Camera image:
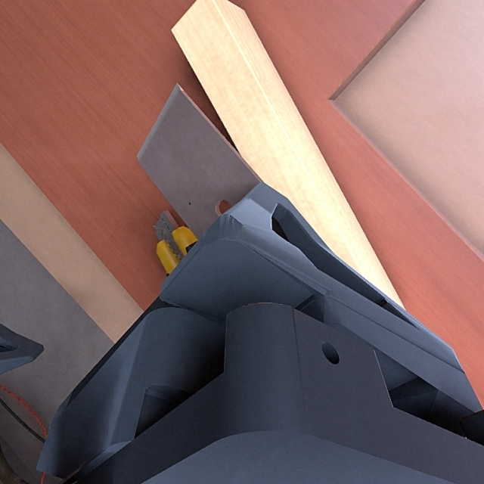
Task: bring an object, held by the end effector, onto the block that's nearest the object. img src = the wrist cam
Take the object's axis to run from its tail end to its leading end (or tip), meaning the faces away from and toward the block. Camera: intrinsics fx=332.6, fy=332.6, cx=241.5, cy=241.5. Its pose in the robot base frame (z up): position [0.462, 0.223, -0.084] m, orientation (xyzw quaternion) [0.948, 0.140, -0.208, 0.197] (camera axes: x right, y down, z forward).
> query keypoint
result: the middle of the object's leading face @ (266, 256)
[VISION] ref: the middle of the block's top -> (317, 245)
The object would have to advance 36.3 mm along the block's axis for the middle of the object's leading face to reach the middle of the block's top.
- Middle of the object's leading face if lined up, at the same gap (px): (295, 274)
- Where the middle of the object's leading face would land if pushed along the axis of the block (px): (293, 231)
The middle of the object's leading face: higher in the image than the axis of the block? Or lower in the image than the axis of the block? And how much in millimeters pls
Higher, 5.5 mm
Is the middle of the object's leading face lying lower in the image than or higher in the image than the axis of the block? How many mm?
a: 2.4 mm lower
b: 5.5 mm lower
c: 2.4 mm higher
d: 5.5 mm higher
d
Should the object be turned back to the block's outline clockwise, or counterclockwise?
clockwise
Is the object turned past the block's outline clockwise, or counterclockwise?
counterclockwise
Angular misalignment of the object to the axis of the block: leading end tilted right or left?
Right
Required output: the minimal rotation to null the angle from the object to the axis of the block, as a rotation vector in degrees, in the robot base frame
[5, 7, 0]
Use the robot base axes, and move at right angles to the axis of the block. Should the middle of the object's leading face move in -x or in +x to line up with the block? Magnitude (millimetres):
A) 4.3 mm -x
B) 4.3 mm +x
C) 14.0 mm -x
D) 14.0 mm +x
D
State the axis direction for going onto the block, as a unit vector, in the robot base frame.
[0.00, 0.00, -1.00]
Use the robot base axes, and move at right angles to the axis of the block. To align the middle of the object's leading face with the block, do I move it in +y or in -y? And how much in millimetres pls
-y, 2.7 mm
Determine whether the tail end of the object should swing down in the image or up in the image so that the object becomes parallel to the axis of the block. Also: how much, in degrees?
Down, 6.1°
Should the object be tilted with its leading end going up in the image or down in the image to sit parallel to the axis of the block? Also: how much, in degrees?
Up, 6.1°
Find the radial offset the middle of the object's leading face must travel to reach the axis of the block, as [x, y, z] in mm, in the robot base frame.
[14.0, -2.7, 0.0]
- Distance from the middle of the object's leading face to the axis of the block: 14.2 mm
